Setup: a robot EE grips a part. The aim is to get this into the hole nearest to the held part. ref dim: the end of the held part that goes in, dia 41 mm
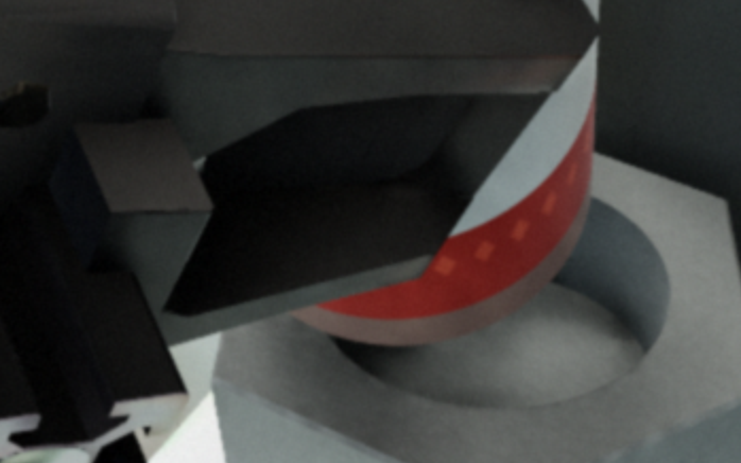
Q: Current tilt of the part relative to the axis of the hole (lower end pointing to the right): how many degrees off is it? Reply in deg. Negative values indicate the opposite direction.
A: 4.5
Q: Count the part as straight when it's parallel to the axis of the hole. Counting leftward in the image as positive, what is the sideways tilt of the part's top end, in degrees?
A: 4.5°
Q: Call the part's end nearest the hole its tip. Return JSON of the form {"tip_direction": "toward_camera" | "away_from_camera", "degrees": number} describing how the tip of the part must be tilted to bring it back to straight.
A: {"tip_direction": "toward_camera", "degrees": 22.5}
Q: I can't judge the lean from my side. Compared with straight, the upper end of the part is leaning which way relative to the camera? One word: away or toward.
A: toward
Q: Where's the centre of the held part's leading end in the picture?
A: (407, 180)
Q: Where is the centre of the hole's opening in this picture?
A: (493, 279)
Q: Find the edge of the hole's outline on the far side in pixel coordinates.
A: (490, 173)
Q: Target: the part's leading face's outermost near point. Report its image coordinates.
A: (411, 348)
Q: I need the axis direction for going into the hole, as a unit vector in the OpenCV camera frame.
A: [-0.07, 0.69, 0.72]
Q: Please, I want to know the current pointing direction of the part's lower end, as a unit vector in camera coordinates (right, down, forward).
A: [-0.01, 0.37, 0.93]
